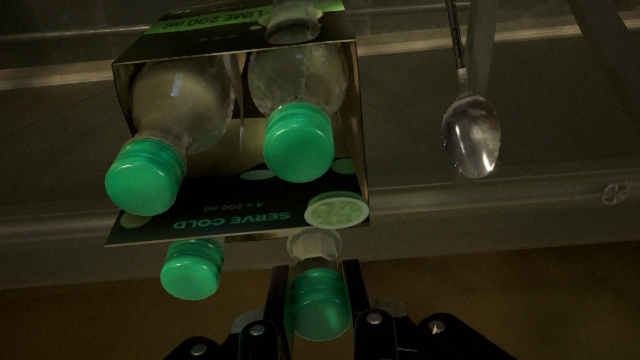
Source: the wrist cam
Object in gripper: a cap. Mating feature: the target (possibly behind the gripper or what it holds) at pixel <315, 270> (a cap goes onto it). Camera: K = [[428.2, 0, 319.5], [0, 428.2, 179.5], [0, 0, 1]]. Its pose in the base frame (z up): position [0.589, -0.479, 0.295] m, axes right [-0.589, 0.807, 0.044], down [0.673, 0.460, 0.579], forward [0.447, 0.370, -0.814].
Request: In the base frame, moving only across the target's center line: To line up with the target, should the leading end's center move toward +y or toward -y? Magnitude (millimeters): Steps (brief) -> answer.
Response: Move to the right ≈ -0.9 mm, along [-0.61, 0.79, 0.00]
Move away from the viewer ≈ -3.4 mm, along [0.79, 0.61, 0.00]
y: -0.9 × 0.79 + -3.4 × 0.61 = -2.8 mm
Answer: -y, 2.8 mm
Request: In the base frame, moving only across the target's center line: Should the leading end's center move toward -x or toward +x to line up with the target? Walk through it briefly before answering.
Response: Move to the right ≈ -0.9 mm, along [-0.61, 0.79, 0.00]
Move away from the viewer ≈ -3.4 mm, along [0.79, 0.61, 0.00]
x: -0.9 × -0.61 + -3.4 × 0.79 = -2.1 mm
Answer: -x
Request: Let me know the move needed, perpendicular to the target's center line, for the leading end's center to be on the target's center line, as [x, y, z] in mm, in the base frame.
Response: [-2.2, -2.8, 0.0]
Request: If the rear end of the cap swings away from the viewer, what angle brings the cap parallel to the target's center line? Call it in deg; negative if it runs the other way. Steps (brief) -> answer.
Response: Leading end at (318, 289)
10 mm back along its center line: (319, 307)
If it were straight, that would be at (319, 309)
The difference has a component of 1.5 px toward the viewer
At about 1.57 px/mm, that's 1.5 / 1.57 = 1.0 mm
Its rear end leans asin(1.0 / 10) = 6° that way, so its leading end points away from the viewer
Answer: 6
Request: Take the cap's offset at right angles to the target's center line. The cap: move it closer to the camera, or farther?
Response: Closer
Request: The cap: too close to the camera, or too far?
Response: Too far
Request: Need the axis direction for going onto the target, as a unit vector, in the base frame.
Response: [0.00, 0.00, -1.00]
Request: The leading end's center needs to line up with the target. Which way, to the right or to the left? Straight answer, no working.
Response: Left
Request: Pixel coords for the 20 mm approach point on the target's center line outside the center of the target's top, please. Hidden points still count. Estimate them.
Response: (317, 307)
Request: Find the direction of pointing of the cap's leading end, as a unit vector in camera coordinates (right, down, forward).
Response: [-0.05, -0.50, 0.87]
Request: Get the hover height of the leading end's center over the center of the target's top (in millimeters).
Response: 8.2 mm
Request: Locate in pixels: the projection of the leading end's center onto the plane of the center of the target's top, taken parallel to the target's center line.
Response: (318, 275)
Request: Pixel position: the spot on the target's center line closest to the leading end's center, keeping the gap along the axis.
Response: (316, 284)
